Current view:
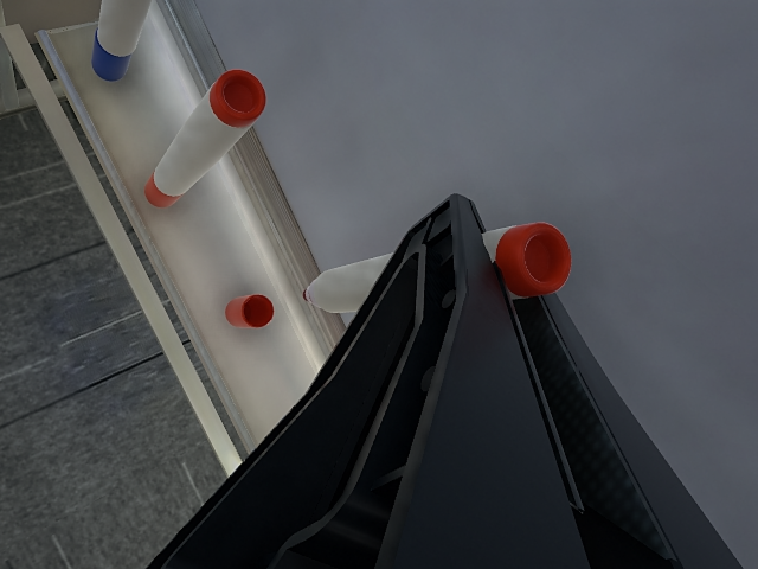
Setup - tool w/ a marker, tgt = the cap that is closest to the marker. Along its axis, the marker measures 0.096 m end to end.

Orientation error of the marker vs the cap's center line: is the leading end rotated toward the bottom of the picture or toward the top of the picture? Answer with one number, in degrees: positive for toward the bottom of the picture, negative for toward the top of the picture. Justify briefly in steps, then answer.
Leading end at (305, 295)
50 mm back along its center line: (389, 282)
If it were straight, that would be at (390, 286)
The difference has a component of 4.2 px toward the top of the picture
At about 4.92 px/mm, that's 4.2 / 4.92 = 0.9 mm
Its back end leans asin(0.9 / 50) = 1° that way, so its leading end points toward the bottom of the picture
=> 1
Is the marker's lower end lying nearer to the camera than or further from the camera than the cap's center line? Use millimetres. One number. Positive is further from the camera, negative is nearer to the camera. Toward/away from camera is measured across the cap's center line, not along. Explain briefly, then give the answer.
Leading end at (305, 295), cap at (257, 311)
Gap along the axis ≈ 30.3 mm
Pushed straight in, it lands at (272, 299)
Its miss has a component of 15.7 px further from the camera
Scale that way ≈ 3.07 px/mm
Offset = 15.7 / 3.07 = 5.1 mm
=> 5.1
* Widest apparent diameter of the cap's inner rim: 28 px
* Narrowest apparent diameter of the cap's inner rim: 27 px
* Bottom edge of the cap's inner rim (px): (259, 325)
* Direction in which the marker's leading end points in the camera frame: [-0.45, 0.07, 0.89]
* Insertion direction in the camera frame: [-0.45, 0.05, 0.89]
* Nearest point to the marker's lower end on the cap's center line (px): (288, 309)
